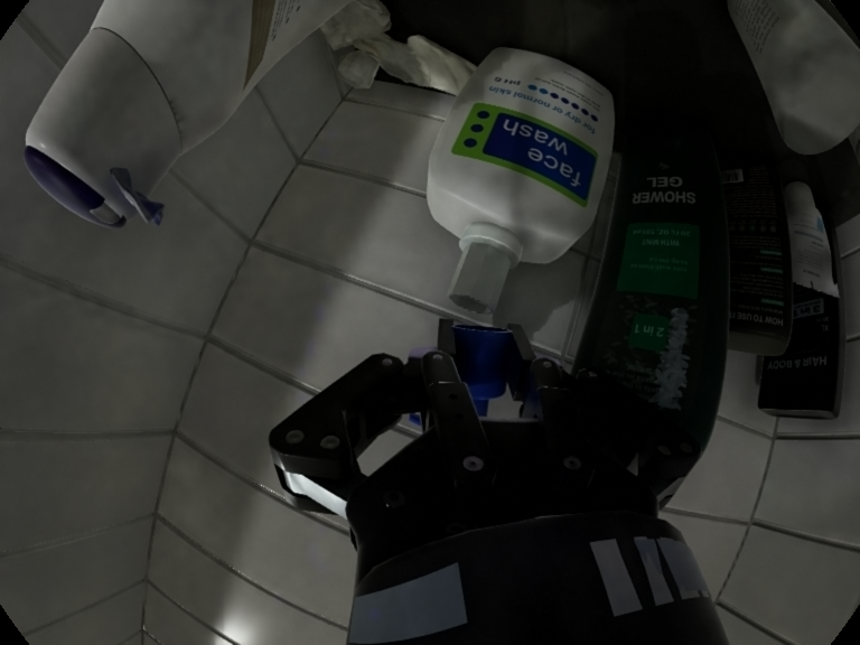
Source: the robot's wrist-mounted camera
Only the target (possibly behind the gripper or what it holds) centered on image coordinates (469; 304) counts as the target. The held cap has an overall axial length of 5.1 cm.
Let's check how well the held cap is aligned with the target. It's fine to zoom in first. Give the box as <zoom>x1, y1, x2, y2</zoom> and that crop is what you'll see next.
<zoom>400, 250, 590, 440</zoom>
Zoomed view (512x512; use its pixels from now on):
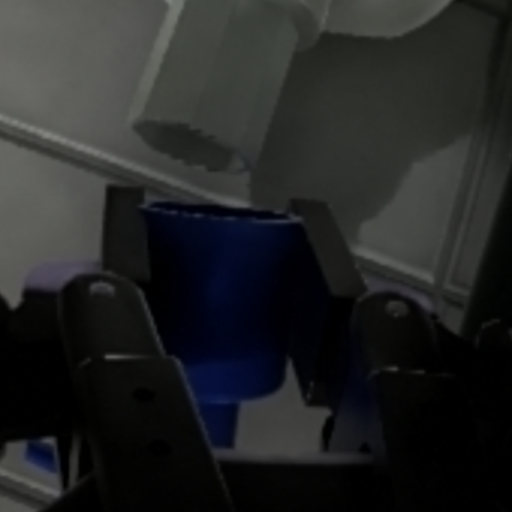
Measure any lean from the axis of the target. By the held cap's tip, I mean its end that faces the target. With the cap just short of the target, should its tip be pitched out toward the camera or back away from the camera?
Back away from the camera
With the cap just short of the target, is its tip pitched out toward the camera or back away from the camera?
Out toward the camera
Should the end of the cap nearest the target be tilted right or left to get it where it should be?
right
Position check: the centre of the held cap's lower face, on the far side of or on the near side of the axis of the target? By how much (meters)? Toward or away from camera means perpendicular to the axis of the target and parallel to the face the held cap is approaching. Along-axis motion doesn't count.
near side, 0.0024 m
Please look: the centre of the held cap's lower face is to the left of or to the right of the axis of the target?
right
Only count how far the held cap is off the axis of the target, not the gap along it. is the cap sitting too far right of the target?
yes
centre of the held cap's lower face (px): (220, 210)
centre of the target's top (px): (188, 146)
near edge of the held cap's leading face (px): (228, 218)
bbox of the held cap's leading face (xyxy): [135, 201, 303, 221]
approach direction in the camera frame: [0.36, -0.91, 0.20]
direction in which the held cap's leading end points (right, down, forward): [0.07, -0.99, -0.07]
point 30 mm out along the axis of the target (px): (130, 300)
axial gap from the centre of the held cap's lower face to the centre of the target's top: 0.0098 m
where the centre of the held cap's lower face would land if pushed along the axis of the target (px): (237, 160)
